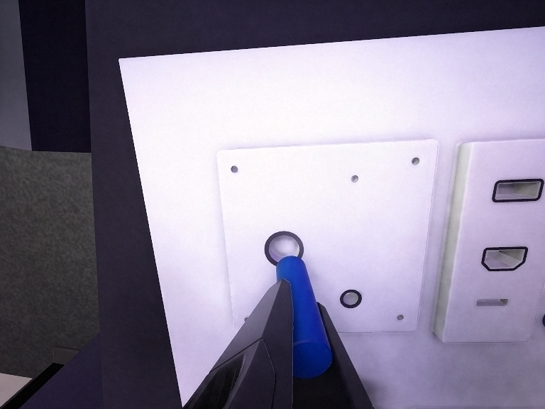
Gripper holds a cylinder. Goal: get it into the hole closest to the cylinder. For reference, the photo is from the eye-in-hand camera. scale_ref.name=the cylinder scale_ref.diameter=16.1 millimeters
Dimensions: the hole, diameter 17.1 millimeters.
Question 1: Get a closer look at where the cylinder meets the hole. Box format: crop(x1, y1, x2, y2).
crop(210, 190, 390, 370)
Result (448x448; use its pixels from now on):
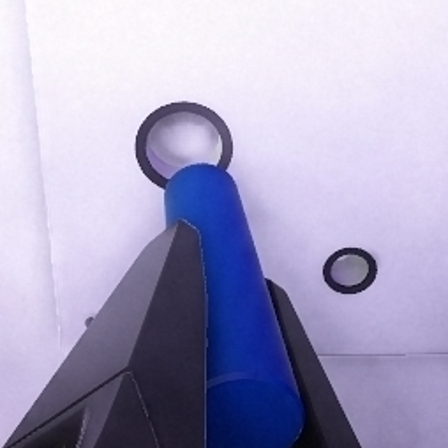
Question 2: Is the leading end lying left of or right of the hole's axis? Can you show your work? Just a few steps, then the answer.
Leading end at (200, 195), hole at (183, 148)
Gap along the axis ≈ 5.2 mm
Pushed straight in, it lands at (199, 183)
Its miss has a component of 13.8 px right
Scale that way ≈ 4.44 px/mm
Offset = 13.8 / 4.44 = 3.1 mm
So: right
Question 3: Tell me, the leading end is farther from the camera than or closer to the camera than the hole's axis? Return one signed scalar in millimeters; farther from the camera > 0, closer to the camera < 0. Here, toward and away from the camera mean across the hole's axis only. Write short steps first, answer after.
Leading end at (200, 195), hole at (183, 148)
Gap along the axis ≈ 5.2 mm
Pushed straight in, it lands at (199, 183)
Its miss has a component of 35.6 px farther from the camera
Scale that way ≈ 4.11 px/mm
Offset = 35.6 / 4.11 = 8.7 mm
So: 8.7
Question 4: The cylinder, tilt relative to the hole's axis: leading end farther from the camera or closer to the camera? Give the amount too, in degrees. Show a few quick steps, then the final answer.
Leading end at (200, 195)
30 mm back along its center line: (220, 304)
If it were straight, that would be at (209, 292)
The difference has a component of 12.6 px farther from the camera
At about 5.43 px/mm, that's 12.6 / 5.43 = 2.3 mm
Its rear end leans asin(2.3 / 30) = 4° that way, so its leading end points closer to the camera
So: closer, 4°
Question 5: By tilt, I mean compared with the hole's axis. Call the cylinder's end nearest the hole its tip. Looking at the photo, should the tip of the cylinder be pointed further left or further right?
It should be pointed further right.
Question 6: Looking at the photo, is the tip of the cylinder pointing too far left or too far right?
It's pointing too far left.
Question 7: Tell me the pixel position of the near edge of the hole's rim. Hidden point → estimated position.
(181, 111)
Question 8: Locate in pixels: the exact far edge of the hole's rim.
(186, 183)
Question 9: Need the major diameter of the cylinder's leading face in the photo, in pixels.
74 px
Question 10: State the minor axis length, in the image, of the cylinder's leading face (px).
64 px
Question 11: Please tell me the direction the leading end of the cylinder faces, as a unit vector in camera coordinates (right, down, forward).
[-0.02, -0.29, 0.96]
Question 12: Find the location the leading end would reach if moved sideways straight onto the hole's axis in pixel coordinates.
(184, 158)
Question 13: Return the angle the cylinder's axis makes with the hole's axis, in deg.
5°
